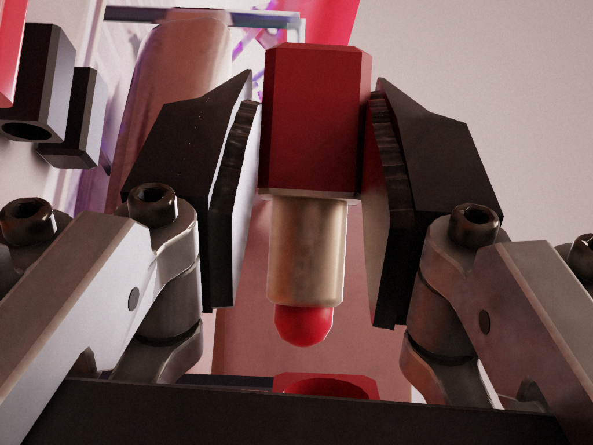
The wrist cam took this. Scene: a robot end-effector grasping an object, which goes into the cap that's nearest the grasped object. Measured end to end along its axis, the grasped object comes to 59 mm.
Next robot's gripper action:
Tilt the object's tail end 14 degrees toward the camera, pivoting on its leading end. Move the object 5 mm right and 9 mm toward the camera. Then guide it straight in.
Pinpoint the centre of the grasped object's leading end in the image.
(301, 345)
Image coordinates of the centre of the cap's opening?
(326, 397)
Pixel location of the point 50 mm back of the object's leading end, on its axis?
(315, 100)
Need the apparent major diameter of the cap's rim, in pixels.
87 px
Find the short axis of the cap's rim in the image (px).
41 px
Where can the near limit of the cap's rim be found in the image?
(326, 420)
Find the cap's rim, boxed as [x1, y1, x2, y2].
[282, 377, 369, 420]
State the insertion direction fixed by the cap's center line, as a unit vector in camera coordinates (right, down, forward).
[-0.04, 0.98, 0.20]
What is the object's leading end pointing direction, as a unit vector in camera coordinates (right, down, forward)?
[-0.06, 1.00, -0.03]
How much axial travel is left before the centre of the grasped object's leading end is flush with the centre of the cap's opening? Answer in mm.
6 mm
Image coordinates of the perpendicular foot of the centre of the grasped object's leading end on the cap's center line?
(327, 365)
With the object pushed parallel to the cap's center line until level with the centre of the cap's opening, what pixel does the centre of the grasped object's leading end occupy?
(300, 375)
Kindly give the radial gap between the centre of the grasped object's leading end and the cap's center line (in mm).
10 mm
